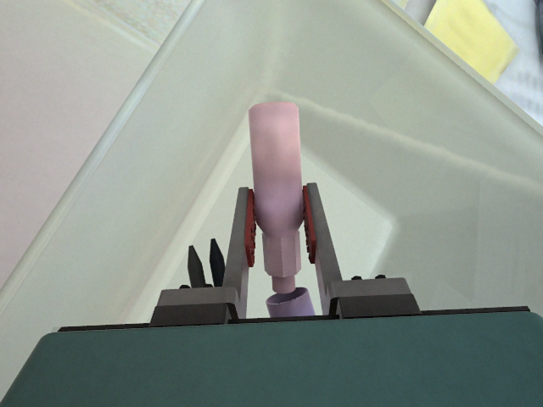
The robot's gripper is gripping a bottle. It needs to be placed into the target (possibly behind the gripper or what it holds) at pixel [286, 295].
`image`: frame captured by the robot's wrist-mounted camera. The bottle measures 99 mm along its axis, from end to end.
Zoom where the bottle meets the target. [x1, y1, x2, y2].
[230, 200, 350, 320]
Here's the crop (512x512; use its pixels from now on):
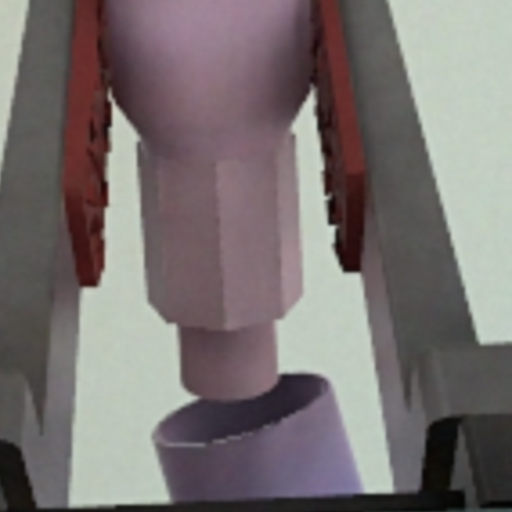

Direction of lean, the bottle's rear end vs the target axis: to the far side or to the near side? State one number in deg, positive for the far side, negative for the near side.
-13

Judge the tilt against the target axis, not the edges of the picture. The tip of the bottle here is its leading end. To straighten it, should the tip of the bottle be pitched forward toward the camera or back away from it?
The tip should be pitched forward toward the camera.

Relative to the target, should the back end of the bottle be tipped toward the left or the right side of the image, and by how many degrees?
Toward the left side, 12 degrees

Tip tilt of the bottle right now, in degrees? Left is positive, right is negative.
+12°

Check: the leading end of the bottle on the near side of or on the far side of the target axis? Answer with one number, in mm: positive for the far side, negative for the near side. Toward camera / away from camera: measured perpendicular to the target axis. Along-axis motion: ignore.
-5.0

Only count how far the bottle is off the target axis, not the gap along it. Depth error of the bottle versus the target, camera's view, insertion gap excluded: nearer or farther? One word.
nearer

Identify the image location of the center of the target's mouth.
(241, 407)

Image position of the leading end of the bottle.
(229, 377)

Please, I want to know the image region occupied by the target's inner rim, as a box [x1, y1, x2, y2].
[161, 375, 322, 443]

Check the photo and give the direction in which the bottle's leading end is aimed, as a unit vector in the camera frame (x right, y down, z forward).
[0.06, 0.98, 0.17]

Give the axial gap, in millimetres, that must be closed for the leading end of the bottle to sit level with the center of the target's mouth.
5.6 mm

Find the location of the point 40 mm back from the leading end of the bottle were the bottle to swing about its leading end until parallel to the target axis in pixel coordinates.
(142, 86)

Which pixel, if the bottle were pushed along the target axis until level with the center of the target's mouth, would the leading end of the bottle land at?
(241, 418)

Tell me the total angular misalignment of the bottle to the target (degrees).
18°
